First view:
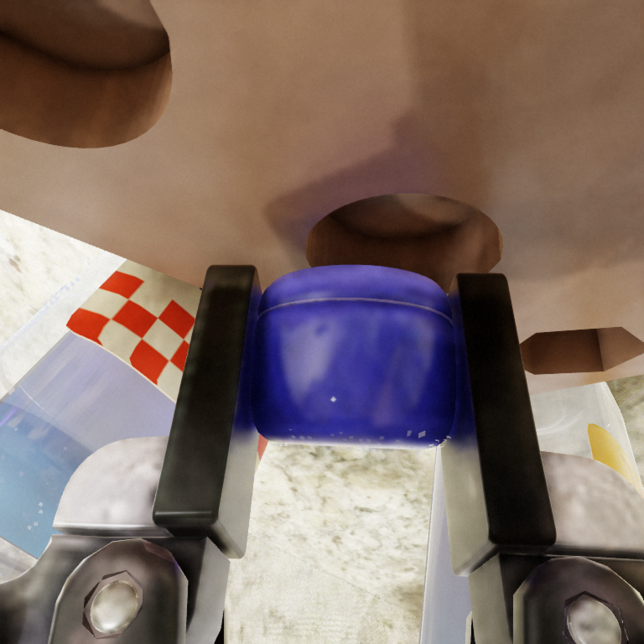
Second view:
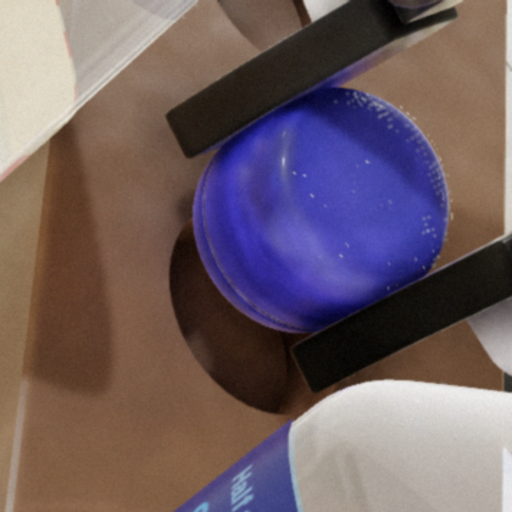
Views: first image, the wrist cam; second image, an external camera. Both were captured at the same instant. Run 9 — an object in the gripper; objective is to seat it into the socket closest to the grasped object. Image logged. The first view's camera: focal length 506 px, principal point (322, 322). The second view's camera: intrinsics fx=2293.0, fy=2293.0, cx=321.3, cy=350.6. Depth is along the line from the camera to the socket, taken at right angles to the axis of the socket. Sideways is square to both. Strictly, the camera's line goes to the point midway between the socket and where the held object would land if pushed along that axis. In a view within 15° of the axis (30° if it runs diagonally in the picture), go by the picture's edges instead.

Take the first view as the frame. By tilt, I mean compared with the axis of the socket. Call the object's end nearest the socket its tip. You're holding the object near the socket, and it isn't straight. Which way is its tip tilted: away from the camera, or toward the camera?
toward

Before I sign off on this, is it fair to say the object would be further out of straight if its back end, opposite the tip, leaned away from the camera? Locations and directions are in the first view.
Yes

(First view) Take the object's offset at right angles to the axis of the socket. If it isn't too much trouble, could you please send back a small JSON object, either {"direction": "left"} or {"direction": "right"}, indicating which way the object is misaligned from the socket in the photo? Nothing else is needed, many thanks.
{"direction": "left"}

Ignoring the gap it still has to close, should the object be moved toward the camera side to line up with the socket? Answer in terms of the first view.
No

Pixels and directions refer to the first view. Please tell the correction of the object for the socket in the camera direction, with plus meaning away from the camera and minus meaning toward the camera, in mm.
+2 mm
